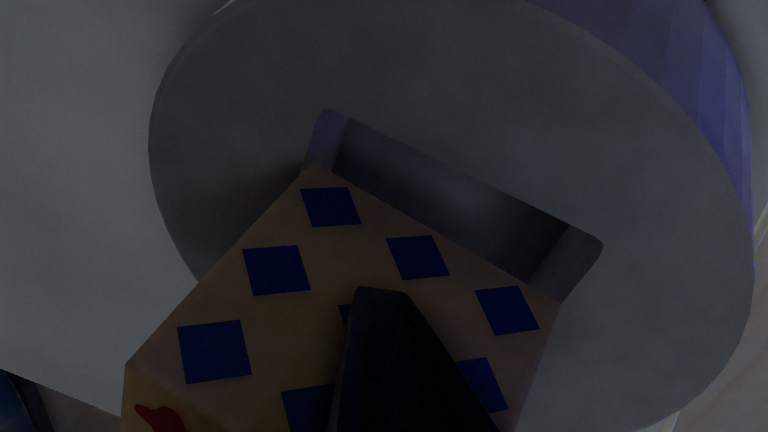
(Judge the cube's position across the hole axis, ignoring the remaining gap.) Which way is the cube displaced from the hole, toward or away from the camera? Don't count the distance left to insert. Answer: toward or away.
away
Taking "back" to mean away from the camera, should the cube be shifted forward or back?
forward
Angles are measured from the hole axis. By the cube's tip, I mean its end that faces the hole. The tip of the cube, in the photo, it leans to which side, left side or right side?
right
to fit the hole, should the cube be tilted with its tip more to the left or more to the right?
left
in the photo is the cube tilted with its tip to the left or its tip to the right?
right
